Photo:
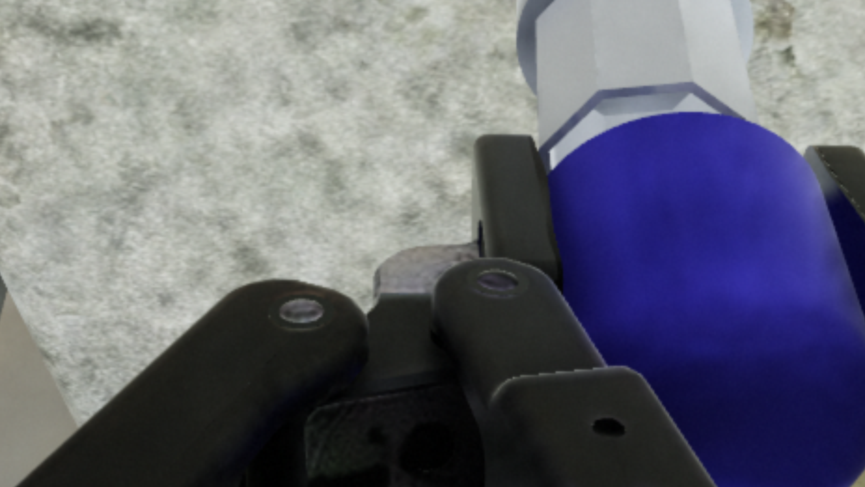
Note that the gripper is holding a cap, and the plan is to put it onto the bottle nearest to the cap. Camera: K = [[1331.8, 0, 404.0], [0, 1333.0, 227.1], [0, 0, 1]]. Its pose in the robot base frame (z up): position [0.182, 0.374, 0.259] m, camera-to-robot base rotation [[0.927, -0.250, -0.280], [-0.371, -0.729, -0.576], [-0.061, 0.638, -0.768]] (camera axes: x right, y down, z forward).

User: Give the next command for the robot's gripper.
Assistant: Swing the cap's rear end 2° left, pivoting on its leading end. Move the cap 2 mm left and 3 mm farther from the camera. Then slide it straight on.

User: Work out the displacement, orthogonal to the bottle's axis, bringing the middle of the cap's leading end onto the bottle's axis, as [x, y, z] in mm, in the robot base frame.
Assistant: [-2.2, -2.2, 0.0]

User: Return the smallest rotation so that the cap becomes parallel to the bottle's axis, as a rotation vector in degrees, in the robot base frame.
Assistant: [-1, -2, 0]

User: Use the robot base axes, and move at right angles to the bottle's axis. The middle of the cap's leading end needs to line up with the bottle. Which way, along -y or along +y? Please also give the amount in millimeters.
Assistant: -y, 2 mm

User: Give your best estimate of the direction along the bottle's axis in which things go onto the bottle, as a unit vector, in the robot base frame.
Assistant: [0.00, 0.00, -1.00]
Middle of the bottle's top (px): (649, 175)
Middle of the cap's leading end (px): (672, 234)
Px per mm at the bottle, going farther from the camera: 6.0
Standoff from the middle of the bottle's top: 15 mm
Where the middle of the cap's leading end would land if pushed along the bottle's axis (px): (661, 158)
